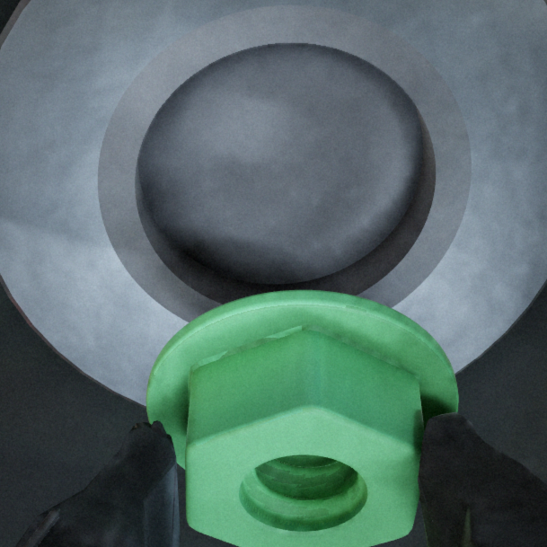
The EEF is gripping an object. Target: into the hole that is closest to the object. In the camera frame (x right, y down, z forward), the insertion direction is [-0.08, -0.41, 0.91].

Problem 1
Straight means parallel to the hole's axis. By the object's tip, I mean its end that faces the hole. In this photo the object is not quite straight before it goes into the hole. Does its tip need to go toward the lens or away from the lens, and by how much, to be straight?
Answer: Away from the lens, 11°

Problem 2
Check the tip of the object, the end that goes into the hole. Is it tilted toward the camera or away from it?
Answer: Toward the camera

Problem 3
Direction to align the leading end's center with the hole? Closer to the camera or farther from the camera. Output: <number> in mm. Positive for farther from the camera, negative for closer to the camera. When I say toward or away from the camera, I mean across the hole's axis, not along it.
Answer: -15

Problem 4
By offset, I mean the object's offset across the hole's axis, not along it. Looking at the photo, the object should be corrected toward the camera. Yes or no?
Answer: Yes

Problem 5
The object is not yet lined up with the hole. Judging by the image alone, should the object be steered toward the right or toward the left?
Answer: Toward the right

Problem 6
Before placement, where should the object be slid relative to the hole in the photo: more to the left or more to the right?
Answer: It should be slid more to the right.
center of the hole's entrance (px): (287,187)
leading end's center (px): (301,397)
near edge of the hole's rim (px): (262,45)
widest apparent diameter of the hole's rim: 302 px
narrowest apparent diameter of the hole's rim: 269 px
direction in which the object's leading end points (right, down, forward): [0.01, -0.60, 0.80]
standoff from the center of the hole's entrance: 22 mm
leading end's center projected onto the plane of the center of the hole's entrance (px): (284,290)
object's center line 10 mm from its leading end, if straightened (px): (311,459)
